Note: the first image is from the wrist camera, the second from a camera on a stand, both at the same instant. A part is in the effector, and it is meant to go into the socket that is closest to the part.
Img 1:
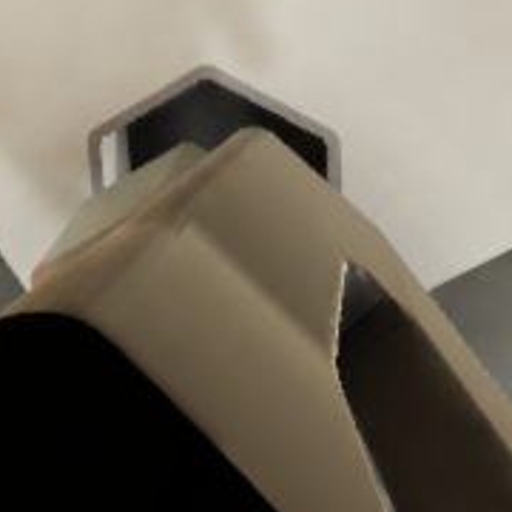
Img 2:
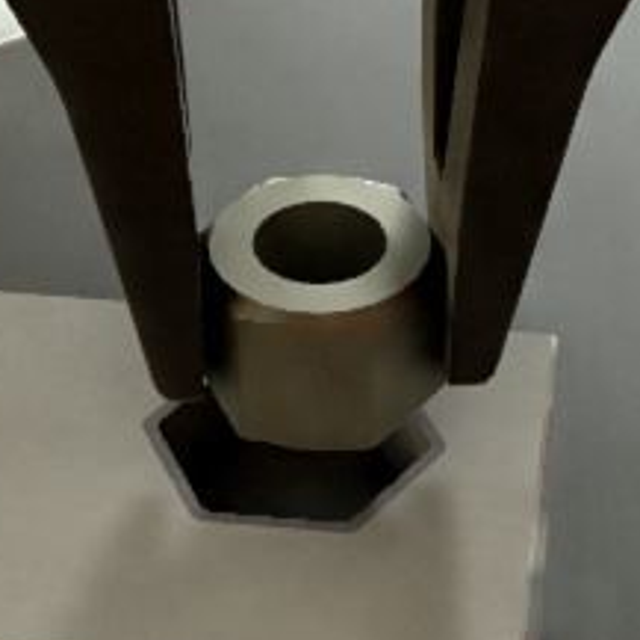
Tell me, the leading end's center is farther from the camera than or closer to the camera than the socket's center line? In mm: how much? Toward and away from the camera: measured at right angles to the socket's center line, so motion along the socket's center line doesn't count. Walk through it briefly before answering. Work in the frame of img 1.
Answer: Img 1: leading end at x=196, y=257, socket at x=215, y=203
Img 2: leading end at x=322, y=378, socket at x=293, y=435
Let g be the gap along the axis, d the offset away from img 1's camera, and s the offset to the right in img 1
s ≈ 0.1 mm
In img 1 it looks 4.4 mm out along the axis: 0.46 g + 0.89 d = 4.4
In img 2 it looks 4.4 mm out along the axis: 0.77 g + 0.32 d + 0.56 s = 4.4
Solving: g = 4.6 mm, d = 2.6 mm
Final answer: farther, 2.6 mm
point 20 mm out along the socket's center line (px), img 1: x=163, y=346
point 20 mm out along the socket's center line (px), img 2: x=291, y=226
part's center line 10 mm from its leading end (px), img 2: x=320, y=276
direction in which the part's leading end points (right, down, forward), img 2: [-0.01, 0.81, 0.58]
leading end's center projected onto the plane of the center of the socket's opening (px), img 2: x=322, y=423
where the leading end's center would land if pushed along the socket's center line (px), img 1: x=206, y=230

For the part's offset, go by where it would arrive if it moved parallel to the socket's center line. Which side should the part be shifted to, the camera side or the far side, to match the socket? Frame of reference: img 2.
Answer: The camera side, 1.4 mm.

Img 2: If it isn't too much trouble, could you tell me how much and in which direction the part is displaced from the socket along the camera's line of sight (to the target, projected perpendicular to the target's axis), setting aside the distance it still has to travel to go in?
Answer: 1.4 mm away from the camera
